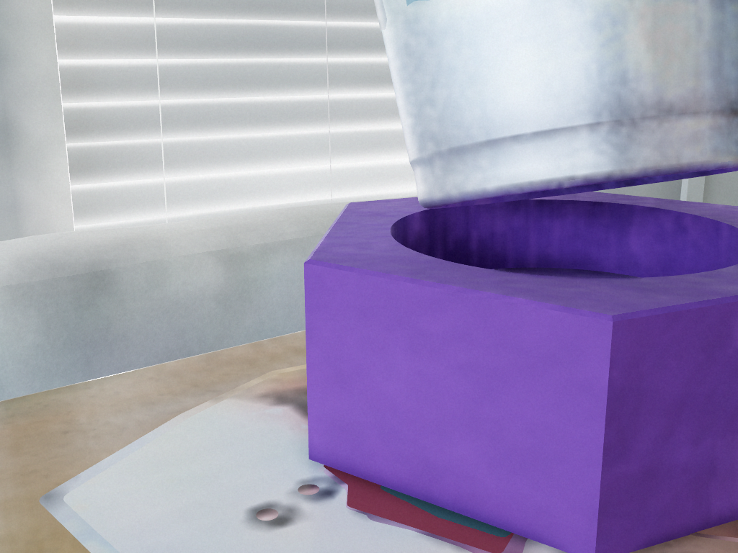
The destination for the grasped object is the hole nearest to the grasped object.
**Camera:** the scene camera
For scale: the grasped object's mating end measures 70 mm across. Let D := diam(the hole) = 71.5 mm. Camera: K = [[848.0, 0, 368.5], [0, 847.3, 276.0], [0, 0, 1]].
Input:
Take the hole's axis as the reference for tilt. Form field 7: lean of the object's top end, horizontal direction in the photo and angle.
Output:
Left, 9.6°

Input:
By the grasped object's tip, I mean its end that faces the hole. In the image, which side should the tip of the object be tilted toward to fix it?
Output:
Left

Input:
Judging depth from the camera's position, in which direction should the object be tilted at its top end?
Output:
Toward the camera's position

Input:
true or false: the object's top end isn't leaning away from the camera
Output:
false

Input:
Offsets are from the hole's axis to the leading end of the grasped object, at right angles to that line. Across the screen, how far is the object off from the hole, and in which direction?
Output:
3.3 mm to the right
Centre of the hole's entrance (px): [566, 230]
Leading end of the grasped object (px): [585, 189]
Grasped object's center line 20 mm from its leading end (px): [574, 89]
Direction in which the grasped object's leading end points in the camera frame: [0.12, 0.99, 0.05]
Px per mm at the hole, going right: 5.0
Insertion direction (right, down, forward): [0.00, 0.96, 0.27]
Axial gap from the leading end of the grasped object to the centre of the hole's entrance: 8.6 mm
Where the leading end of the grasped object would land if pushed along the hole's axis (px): [583, 231]
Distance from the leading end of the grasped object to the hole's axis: 3.4 mm
